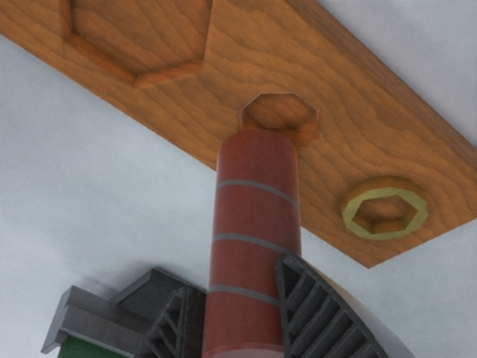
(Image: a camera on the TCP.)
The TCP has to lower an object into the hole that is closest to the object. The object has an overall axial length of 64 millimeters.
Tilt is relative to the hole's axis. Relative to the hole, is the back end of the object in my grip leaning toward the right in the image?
Yes

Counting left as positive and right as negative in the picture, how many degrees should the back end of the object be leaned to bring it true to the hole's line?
3°

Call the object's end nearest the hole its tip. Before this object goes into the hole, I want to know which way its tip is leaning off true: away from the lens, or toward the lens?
Toward the lens

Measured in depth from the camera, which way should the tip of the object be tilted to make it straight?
Away from the camera

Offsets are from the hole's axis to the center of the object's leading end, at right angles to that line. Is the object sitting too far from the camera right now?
No

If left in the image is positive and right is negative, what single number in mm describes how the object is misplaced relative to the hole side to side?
+6.2 mm

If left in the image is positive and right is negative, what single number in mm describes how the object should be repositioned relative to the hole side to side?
-6.2 mm
